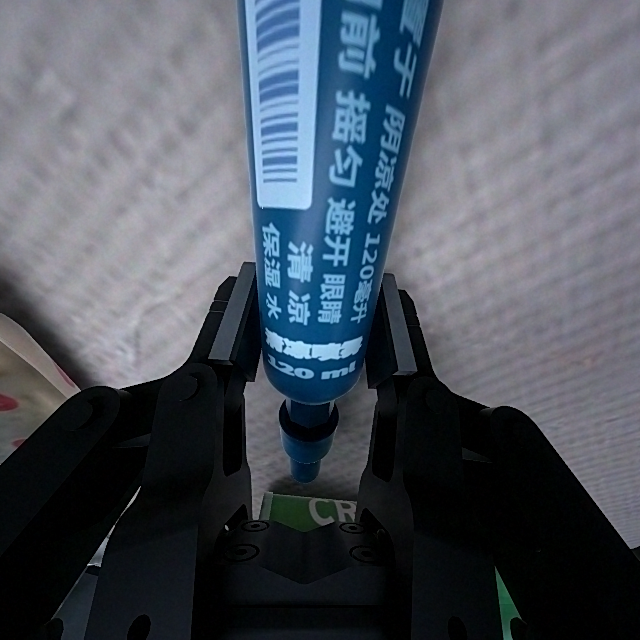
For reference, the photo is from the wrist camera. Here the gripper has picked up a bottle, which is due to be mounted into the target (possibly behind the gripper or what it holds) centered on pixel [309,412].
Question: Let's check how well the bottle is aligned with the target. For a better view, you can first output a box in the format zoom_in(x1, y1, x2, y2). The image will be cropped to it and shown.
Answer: zoom_in(150, 290, 430, 570)
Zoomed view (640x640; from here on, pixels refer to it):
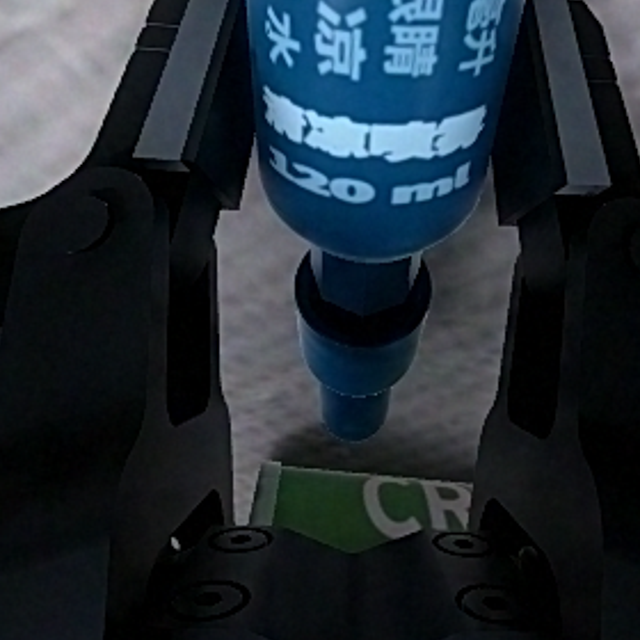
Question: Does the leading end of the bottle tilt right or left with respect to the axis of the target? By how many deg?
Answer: 0°
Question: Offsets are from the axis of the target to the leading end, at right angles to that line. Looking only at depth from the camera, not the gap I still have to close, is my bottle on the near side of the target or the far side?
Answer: It's on the far side.
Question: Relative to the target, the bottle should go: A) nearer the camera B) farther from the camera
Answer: A
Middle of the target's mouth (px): (364, 278)
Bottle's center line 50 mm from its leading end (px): (381, 43)
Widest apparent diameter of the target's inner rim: 116 px
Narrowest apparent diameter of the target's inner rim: 102 px
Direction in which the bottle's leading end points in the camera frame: [-0.07, 0.89, 0.45]
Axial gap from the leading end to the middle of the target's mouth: 1.9 mm
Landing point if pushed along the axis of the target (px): (364, 271)
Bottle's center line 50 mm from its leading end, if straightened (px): (381, 42)
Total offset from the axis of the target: 1.7 mm
